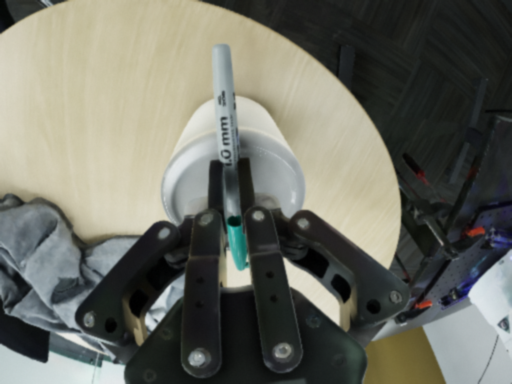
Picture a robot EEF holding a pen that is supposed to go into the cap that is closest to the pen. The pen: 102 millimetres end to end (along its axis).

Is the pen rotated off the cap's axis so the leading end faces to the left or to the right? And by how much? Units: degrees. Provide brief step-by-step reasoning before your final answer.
Leading end at (235, 215)
50 mm back along its center line: (228, 144)
If it were straight, that would be at (228, 144)
The difference has a component of 0.1 px to the right
At about 1.89 px/mm, that's 0.1 / 1.89 = 0.1 mm
Its back end leans asin(0.1 / 50) = 0° that way
Answer: 0°

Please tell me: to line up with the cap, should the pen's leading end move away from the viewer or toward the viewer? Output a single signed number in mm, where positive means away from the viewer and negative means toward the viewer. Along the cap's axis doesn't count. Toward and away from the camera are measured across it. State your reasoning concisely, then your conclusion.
Leading end at (235, 215), cap at (235, 220)
Gap along the axis ≈ 5.8 mm
Pushed straight in, it lands at (236, 222)
Its miss has a component of 1.8 px toward the viewer
Scale that way ≈ 1.02 px/mm
Offset = 1.8 / 1.02 = 1.8 mm
Answer: 1.8

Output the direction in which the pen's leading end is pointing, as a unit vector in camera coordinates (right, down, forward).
[0.03, 0.81, 0.58]
